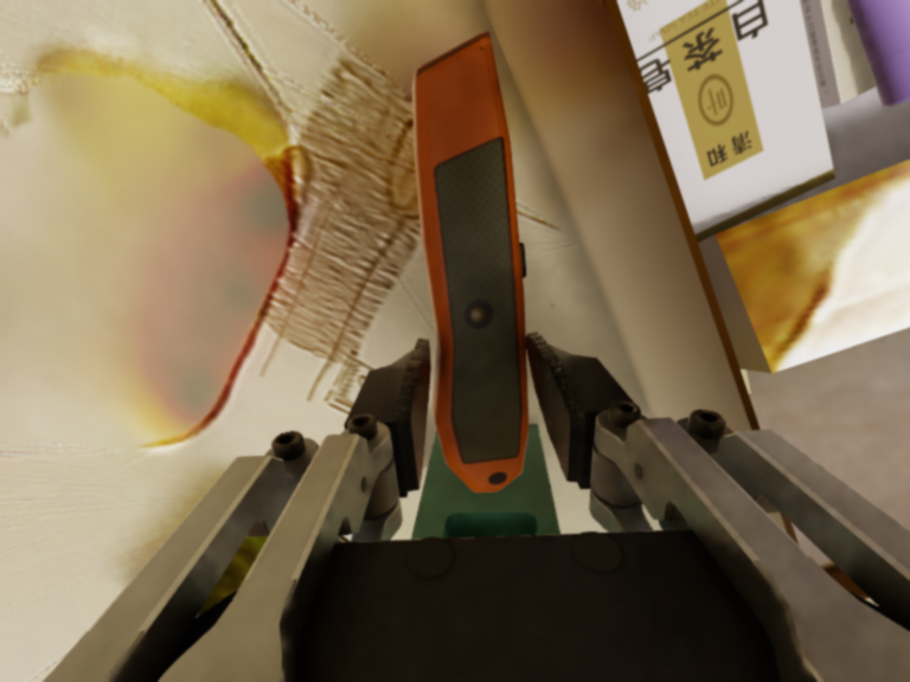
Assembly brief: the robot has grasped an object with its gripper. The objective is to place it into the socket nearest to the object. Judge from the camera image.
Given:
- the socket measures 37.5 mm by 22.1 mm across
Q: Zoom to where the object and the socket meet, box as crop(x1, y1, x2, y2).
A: crop(350, 202, 830, 682)
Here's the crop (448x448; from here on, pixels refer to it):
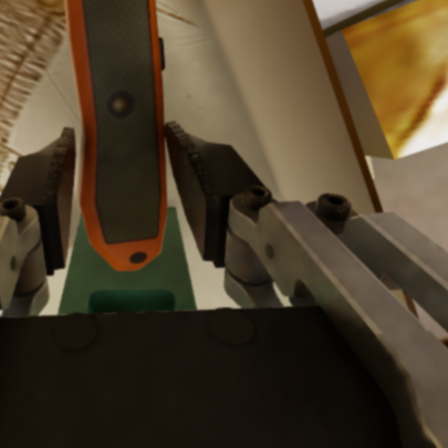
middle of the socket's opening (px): [131, 309]
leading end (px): [128, 262]
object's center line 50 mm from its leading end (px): [119, 150]
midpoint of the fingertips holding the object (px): [119, 137]
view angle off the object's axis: 53°
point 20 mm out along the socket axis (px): [128, 271]
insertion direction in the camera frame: [0.09, 0.94, 0.33]
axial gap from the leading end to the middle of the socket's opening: 20 mm
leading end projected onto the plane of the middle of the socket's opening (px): [131, 298]
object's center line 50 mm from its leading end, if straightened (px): [120, 152]
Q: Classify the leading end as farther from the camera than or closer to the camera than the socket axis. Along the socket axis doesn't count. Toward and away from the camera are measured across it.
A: farther
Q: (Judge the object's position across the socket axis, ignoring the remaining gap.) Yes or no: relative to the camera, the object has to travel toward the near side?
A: Yes
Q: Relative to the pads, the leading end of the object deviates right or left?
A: right
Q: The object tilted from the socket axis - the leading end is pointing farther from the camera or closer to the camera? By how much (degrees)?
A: closer, 2°
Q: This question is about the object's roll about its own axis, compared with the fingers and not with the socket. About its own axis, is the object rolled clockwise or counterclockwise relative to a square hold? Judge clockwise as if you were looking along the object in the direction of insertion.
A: counterclockwise
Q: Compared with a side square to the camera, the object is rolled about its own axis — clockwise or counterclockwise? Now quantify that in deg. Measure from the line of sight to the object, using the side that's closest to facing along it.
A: counterclockwise, 11°
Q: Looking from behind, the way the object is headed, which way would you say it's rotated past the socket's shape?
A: Counterclockwise.
